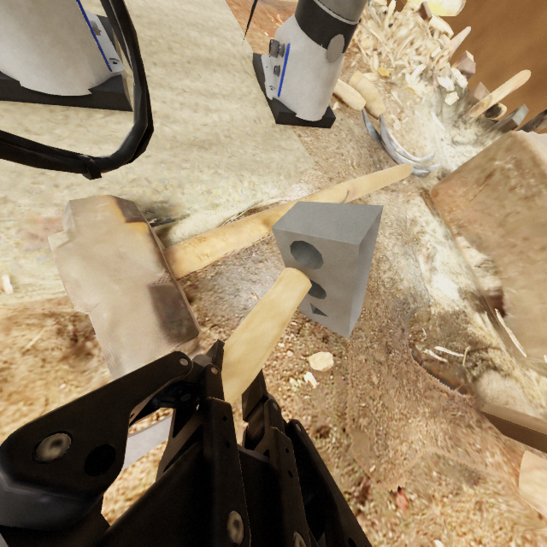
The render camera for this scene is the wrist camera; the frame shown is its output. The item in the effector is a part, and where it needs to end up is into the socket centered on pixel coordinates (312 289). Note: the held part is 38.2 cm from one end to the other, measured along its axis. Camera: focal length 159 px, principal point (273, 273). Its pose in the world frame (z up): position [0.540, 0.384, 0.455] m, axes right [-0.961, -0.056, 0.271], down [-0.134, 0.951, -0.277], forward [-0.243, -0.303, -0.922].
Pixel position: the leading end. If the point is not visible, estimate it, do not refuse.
(298, 276)
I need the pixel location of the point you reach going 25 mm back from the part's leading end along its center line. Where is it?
(284, 296)
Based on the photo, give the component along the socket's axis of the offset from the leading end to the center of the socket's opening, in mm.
9.6
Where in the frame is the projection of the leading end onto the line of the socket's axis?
(308, 295)
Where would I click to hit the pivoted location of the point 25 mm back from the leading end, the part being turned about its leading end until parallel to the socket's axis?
(284, 295)
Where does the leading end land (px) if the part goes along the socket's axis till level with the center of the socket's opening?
(303, 270)
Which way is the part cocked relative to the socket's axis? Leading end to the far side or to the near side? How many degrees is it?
4 degrees to the near side
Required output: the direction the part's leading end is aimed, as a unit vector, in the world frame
[-0.54, -0.84, 0.07]
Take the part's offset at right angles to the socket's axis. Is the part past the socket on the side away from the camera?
No
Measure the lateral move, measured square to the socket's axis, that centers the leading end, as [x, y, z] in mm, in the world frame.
[-20.0, 14.2, -17.9]
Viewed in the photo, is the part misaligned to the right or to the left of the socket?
Left
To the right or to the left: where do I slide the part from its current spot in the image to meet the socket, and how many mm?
To the right, 19.5 mm
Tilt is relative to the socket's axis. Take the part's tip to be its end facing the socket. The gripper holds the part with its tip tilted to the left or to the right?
The tip is tilted to the left.
